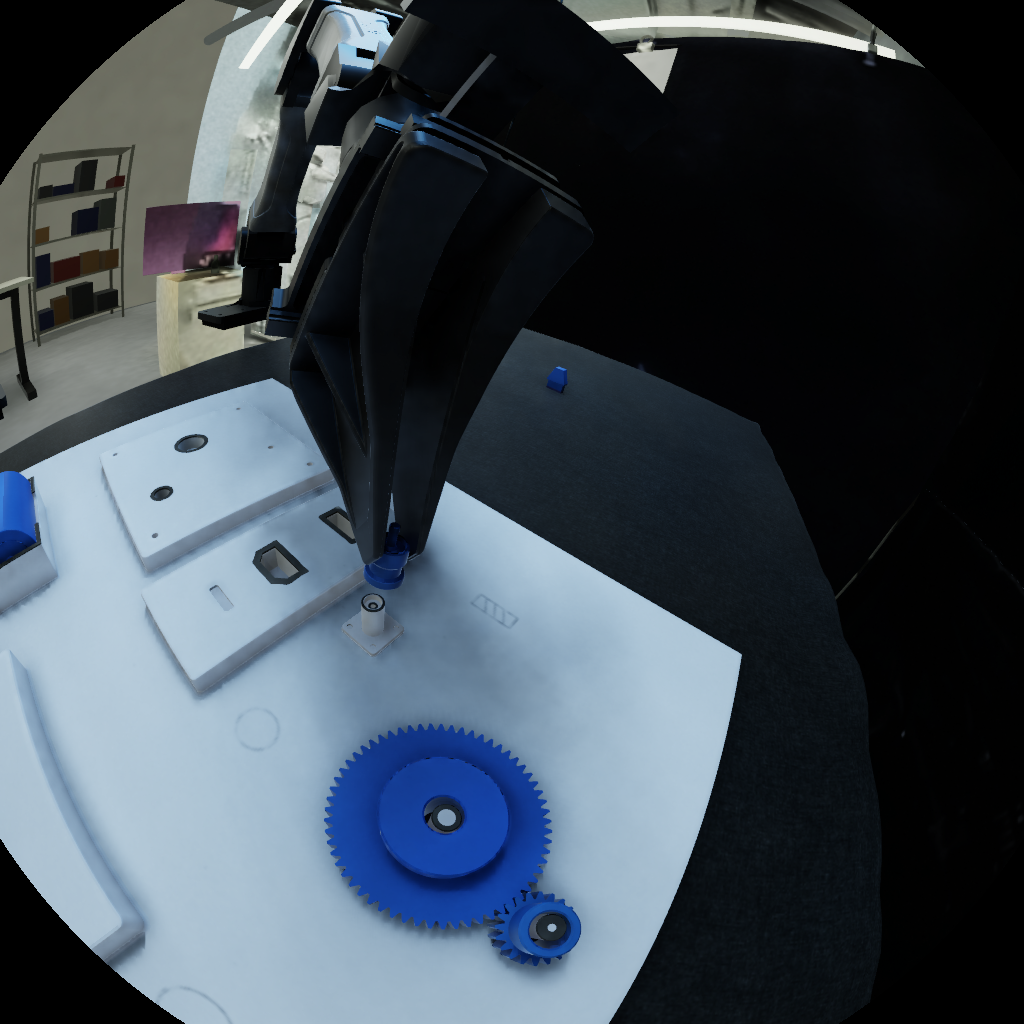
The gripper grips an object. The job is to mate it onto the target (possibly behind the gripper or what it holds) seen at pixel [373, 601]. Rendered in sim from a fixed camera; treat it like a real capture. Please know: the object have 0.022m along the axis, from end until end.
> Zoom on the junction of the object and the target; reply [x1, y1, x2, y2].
[310, 490, 440, 620]
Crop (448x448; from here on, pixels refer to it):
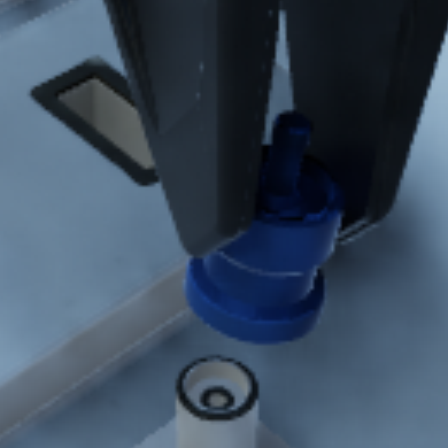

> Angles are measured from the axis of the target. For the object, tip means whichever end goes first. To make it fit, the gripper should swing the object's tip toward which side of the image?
Right

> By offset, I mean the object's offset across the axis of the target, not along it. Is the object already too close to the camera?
No

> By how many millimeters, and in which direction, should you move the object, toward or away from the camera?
8.6 mm toward the camera

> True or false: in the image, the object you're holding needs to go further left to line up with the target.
True

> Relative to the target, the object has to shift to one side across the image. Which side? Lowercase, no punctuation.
left

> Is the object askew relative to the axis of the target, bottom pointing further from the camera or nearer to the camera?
Nearer

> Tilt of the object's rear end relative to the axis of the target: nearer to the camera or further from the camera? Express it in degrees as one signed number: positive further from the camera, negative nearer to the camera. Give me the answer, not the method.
7

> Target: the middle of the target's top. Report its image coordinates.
(217, 385)

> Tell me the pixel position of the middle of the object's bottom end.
(252, 299)

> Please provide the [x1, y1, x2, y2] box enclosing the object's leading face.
[183, 254, 322, 348]

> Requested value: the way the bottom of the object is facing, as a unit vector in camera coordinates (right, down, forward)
[-0.34, 0.84, 0.43]

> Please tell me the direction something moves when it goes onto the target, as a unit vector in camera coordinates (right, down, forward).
[-0.24, 0.79, 0.57]

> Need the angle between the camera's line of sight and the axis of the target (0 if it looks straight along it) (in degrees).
40

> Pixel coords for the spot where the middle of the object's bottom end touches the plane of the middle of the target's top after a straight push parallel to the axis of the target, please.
(251, 324)
